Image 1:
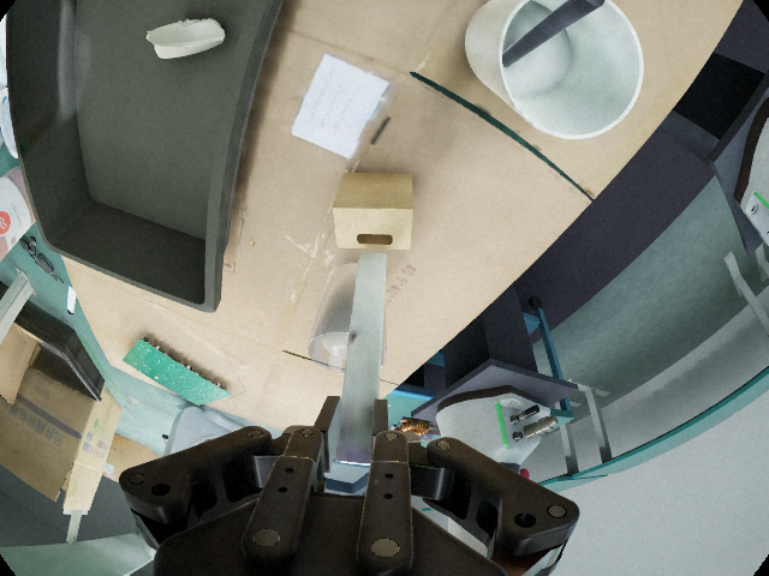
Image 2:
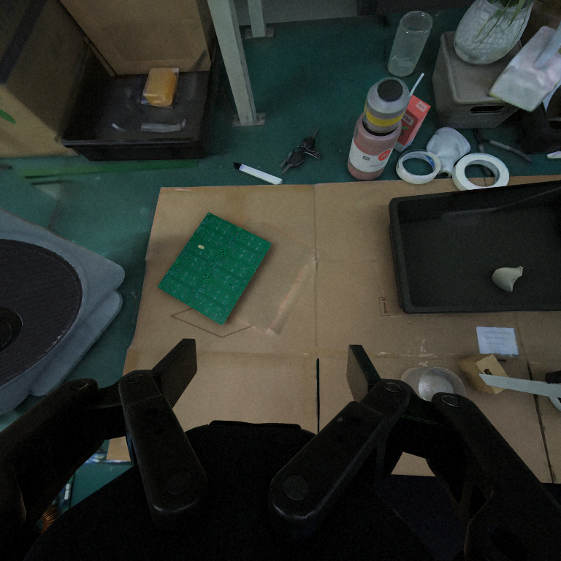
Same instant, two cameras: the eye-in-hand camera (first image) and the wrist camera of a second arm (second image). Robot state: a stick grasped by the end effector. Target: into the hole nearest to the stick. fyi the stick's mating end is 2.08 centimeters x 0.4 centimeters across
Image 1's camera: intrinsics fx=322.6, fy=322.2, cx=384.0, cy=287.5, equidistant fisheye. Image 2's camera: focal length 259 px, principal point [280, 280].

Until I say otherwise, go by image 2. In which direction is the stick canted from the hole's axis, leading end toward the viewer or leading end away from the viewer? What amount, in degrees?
Away, 1.3 deg
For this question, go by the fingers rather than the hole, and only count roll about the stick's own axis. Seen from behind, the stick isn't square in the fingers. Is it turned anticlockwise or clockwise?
anticlockwise
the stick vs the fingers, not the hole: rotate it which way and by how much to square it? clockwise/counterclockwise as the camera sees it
clockwise, 6.9°
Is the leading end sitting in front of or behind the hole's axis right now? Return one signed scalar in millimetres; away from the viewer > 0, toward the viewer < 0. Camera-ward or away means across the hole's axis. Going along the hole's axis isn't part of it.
-12.4
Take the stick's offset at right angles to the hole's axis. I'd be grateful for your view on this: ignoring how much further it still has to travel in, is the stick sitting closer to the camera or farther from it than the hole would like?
closer
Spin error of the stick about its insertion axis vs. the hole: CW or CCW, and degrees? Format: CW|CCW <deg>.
CCW 5.7
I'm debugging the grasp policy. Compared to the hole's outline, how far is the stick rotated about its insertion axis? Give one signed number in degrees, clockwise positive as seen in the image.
-5.7°
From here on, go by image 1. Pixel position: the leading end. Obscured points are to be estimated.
[372, 254]
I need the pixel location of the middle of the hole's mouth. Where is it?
[374, 239]
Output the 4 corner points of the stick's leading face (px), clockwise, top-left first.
[359, 253], [386, 252], [386, 256], [360, 257]
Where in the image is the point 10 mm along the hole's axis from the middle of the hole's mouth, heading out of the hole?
[373, 247]
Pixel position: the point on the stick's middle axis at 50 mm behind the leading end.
[367, 306]
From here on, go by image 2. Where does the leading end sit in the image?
[483, 379]
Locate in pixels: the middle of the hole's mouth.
[490, 376]
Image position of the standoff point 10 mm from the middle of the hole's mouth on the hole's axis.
[494, 376]
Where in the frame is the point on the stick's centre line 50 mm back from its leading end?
[505, 382]
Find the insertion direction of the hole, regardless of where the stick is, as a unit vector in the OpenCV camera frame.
[0.08, 0.27, 0.96]
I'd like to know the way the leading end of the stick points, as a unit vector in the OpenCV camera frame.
[0.10, 0.27, 0.96]
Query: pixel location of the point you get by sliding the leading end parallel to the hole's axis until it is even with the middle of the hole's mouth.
[483, 379]
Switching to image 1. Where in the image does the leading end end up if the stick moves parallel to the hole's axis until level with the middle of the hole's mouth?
[373, 253]
